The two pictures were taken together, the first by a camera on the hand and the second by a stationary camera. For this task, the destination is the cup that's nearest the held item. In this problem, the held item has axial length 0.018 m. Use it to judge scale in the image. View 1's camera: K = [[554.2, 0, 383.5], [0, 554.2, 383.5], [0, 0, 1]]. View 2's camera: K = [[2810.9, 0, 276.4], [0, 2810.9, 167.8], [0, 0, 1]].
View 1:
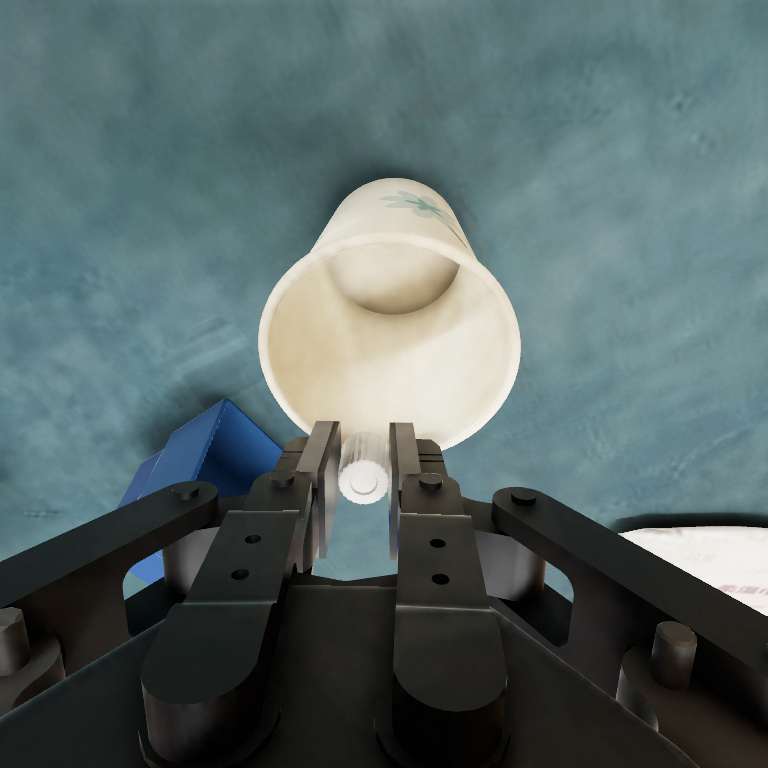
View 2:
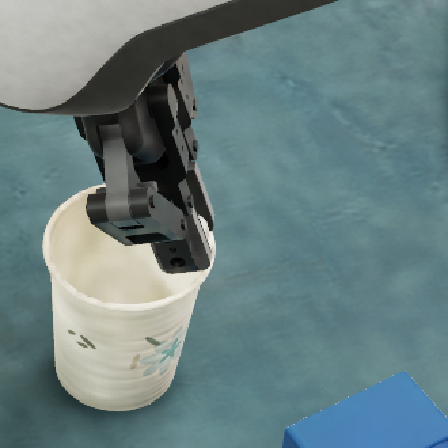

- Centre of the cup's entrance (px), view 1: [388, 361]
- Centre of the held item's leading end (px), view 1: [365, 453]
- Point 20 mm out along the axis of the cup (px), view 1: [388, 403]
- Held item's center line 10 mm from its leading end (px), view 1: [364, 469]
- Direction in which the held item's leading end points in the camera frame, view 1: [0.00, -0.34, 0.94]
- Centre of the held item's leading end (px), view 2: [198, 254]
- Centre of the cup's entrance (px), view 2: [129, 244]
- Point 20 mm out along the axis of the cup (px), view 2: [131, 213]
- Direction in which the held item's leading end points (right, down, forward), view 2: [0.16, 0.69, 0.71]
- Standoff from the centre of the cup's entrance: 5.0 mm
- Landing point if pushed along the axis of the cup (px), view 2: [197, 262]
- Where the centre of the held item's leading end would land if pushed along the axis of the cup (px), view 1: [366, 442]
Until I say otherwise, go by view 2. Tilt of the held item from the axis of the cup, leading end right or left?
Right
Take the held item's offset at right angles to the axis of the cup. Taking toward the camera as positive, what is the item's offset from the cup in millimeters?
6.8 mm
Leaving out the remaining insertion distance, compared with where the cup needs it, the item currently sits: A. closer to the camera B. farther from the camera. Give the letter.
A
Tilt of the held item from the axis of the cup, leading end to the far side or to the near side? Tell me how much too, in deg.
0 degrees
